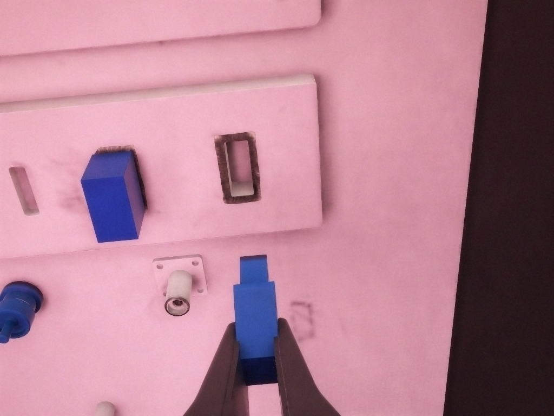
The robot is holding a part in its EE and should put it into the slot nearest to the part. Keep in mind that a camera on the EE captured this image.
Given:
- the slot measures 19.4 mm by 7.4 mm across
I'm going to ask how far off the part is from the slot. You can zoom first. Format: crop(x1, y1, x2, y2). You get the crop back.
crop(90, 50, 410, 370)
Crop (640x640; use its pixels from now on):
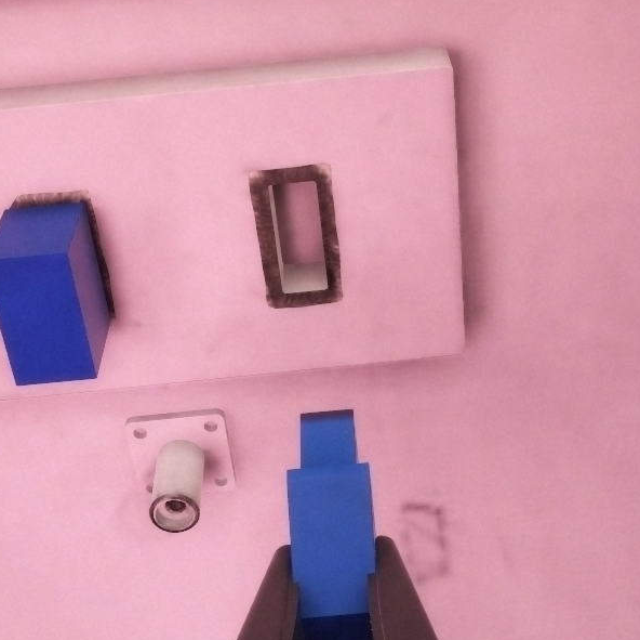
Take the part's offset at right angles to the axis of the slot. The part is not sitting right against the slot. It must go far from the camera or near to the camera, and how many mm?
Near to the camera, by 9 mm.
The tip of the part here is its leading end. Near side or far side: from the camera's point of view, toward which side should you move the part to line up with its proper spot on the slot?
Near side
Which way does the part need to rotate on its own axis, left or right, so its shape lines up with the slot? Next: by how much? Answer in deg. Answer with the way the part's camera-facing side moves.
0°
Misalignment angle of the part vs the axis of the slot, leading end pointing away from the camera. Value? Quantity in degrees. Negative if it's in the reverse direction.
-7
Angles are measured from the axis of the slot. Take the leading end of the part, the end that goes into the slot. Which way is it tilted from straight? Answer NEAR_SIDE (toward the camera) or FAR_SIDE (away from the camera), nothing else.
NEAR_SIDE
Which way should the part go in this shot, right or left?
It should go left.
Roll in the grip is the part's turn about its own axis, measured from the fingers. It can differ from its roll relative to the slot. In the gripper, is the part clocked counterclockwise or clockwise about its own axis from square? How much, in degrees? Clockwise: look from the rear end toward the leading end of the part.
Clockwise, 1°
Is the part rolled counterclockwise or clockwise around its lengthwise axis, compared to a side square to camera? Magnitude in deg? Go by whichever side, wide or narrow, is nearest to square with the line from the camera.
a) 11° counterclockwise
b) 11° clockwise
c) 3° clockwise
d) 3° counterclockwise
d
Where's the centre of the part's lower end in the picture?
[333, 464]
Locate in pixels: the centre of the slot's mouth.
[298, 239]
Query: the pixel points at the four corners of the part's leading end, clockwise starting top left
[299, 413], [353, 408], [364, 511], [314, 515]
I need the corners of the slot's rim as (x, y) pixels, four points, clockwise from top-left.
[267, 184], [316, 180], [329, 292], [282, 296]
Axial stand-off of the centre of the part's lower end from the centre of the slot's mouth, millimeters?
44 mm
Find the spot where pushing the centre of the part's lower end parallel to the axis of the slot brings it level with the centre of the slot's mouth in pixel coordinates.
[323, 288]
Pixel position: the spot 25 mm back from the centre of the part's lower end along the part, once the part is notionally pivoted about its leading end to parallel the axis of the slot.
[341, 611]
